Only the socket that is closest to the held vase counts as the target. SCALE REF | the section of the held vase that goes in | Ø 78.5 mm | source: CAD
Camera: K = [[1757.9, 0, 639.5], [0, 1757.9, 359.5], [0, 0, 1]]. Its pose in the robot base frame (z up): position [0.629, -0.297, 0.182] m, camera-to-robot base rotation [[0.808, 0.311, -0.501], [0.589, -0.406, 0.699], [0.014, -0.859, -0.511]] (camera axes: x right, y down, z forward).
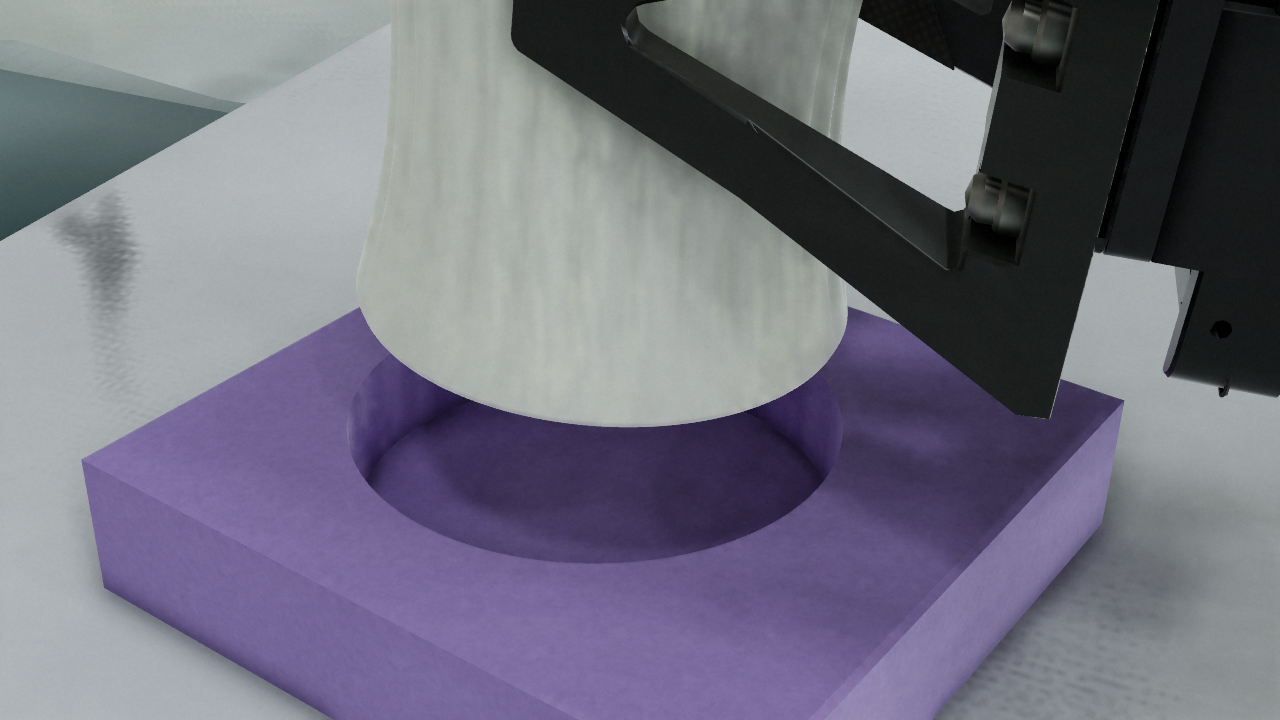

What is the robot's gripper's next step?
Swing the held vase's back end 4 deg left, pivoting on its bottom. Shift the held vase 1 mm left and 4 mm to the near side. Then guide it straight in.
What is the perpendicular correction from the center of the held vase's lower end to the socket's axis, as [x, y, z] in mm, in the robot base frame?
[1.6, -4.0, 0.0]
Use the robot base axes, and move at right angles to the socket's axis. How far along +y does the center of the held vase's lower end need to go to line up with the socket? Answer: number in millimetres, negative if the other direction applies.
-4
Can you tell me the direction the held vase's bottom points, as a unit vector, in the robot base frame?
[-0.07, -0.02, -1.00]
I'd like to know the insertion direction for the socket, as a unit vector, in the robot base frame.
[0.00, 0.00, -1.00]
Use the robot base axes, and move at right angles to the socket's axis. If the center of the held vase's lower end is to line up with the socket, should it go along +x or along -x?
+x
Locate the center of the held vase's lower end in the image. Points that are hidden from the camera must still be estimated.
(602, 293)
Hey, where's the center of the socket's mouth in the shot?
(595, 413)
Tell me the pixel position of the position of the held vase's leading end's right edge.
(843, 307)
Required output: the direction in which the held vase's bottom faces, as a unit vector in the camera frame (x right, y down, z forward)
[-0.08, 0.84, 0.53]
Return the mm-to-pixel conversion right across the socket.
6.1
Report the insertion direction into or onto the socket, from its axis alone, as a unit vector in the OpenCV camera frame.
[-0.01, 0.86, 0.51]
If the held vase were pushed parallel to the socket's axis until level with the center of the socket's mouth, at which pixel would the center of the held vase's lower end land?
(602, 399)
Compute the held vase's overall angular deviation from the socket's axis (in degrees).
4
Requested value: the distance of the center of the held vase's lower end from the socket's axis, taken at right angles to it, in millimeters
4
